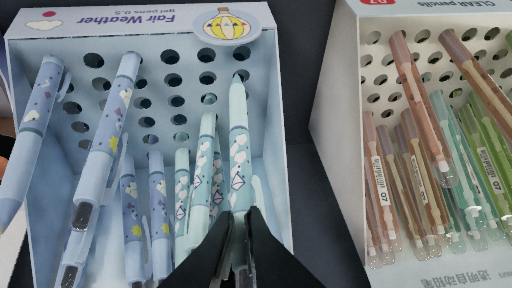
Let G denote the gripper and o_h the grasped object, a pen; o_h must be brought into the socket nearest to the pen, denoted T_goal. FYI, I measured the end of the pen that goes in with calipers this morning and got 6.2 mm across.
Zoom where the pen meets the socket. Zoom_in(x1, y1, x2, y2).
zoom_in(180, 20, 280, 120)
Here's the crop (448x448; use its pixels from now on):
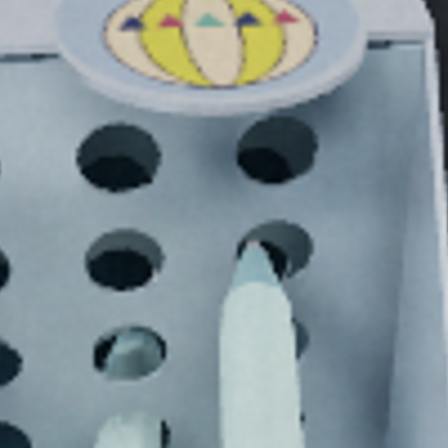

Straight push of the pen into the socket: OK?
Not yet. Tilt the pen's tail end 7.5° right and 2.0° towards the camera, pivoting on its leading end. Shift the pen 3 mm right and 4 mm away from the camera. Then push it straight in.
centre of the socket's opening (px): [274, 253]
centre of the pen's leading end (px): [253, 246]
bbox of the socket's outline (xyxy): [235, 220, 313, 286]
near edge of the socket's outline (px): [266, 221]
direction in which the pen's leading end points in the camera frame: [-0.07, -0.76, 0.65]
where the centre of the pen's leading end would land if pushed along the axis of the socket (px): [250, 235]
